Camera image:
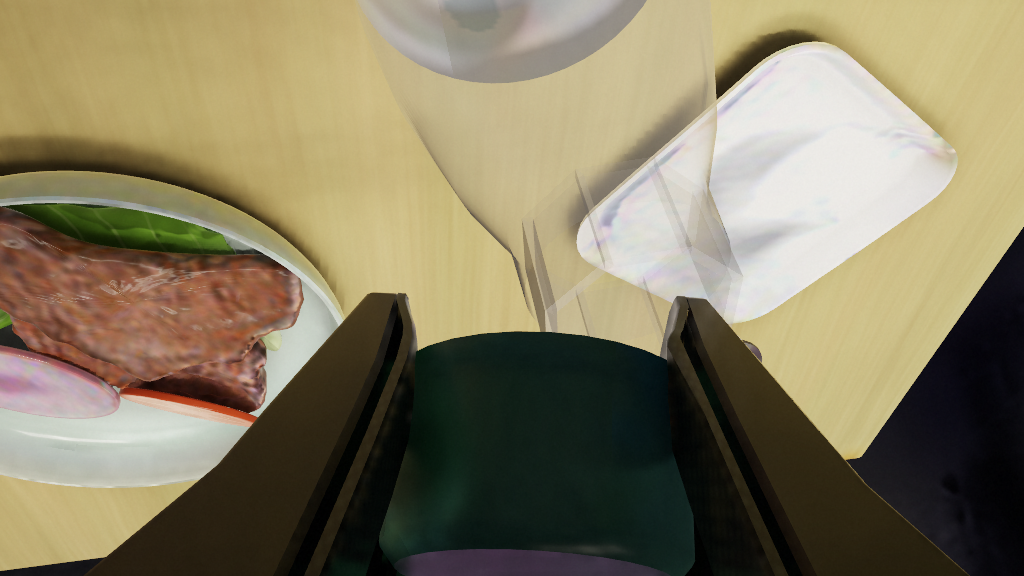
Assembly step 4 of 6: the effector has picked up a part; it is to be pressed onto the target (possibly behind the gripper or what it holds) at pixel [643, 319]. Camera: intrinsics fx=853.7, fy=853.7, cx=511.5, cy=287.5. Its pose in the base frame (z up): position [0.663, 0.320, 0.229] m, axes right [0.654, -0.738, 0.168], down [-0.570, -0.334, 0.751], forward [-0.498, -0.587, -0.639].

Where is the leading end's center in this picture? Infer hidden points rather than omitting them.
[542, 395]
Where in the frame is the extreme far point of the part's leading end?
[570, 442]
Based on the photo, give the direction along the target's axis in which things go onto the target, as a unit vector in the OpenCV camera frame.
[-0.17, -0.75, 0.64]
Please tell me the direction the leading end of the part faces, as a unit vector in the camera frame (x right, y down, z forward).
[0.06, -0.88, 0.47]
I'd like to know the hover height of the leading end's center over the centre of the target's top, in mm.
10.4 mm
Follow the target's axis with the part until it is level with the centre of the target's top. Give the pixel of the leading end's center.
[525, 319]
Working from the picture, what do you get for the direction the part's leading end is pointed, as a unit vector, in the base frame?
[0.31, -0.02, -0.95]
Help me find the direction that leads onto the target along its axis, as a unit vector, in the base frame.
[0.00, 0.00, -1.00]
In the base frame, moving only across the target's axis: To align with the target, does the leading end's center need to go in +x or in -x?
+x
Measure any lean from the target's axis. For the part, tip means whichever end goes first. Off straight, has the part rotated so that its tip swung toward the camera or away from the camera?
Toward the camera
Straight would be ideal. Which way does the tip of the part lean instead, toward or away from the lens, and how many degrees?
Toward the lens, 10°
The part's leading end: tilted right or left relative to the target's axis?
Right
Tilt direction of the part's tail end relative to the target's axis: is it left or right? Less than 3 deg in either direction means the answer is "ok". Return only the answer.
Left
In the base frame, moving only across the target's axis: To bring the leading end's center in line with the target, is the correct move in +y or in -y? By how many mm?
-y, 12.7 mm
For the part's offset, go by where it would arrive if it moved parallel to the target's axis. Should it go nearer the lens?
No
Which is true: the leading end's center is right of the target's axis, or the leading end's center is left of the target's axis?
Left
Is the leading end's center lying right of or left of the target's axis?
Left
